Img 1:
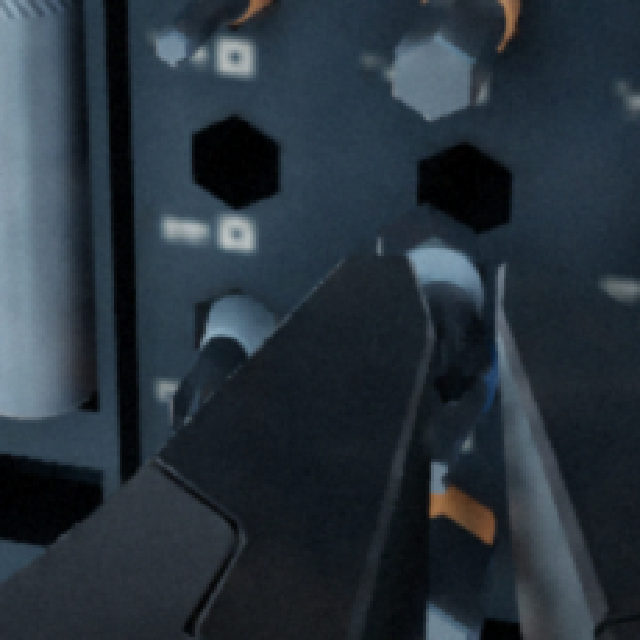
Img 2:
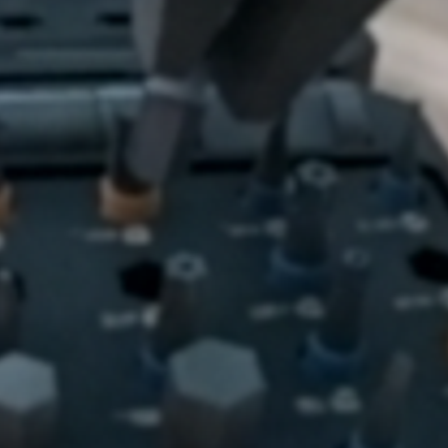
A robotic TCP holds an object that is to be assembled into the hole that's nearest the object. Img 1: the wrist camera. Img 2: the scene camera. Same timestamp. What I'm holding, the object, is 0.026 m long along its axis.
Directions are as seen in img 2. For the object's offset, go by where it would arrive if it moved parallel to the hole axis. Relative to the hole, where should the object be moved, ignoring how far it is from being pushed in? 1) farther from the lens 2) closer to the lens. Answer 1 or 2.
2
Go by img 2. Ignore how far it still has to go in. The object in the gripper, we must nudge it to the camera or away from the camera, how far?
To the camera, 2 mm.
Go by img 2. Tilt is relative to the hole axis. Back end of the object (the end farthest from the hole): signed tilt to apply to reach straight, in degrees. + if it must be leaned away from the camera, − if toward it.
-16°
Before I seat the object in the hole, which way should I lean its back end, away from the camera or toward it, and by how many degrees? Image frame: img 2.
Toward the camera, by 16 degrees.
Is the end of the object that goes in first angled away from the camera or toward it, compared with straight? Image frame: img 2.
toward
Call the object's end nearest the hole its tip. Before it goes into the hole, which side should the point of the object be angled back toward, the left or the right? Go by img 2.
It should be angled back toward the right.
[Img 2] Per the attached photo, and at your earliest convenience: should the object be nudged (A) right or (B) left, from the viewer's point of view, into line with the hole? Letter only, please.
A
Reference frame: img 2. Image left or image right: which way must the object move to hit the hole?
Image right
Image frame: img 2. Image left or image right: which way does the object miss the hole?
Image left
